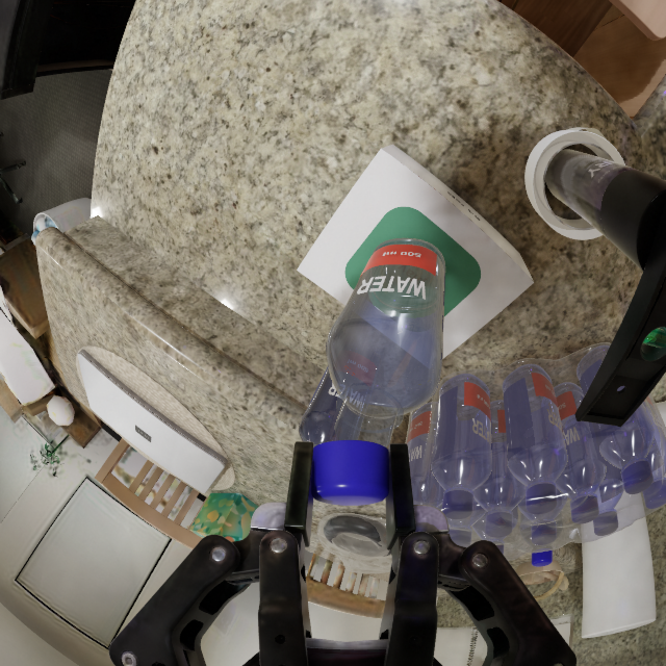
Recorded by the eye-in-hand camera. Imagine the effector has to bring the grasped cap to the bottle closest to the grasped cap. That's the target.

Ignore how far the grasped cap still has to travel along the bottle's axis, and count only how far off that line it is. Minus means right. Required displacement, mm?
-2.1 mm
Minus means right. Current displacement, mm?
2.1 mm
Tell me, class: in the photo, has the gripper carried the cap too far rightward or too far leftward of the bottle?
It has carried it too far leftward.
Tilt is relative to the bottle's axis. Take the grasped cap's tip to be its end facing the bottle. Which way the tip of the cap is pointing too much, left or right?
It points too much to the left.
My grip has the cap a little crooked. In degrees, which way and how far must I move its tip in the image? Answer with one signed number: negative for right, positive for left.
-16°
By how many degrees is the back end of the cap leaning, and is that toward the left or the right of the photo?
16°, toward the right.
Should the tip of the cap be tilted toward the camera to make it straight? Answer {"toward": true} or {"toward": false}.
{"toward": false}
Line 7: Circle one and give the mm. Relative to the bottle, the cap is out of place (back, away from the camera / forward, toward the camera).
Forward, toward the camera, 3.6 mm
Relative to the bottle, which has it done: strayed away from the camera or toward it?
toward
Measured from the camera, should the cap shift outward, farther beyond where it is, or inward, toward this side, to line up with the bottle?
Outward
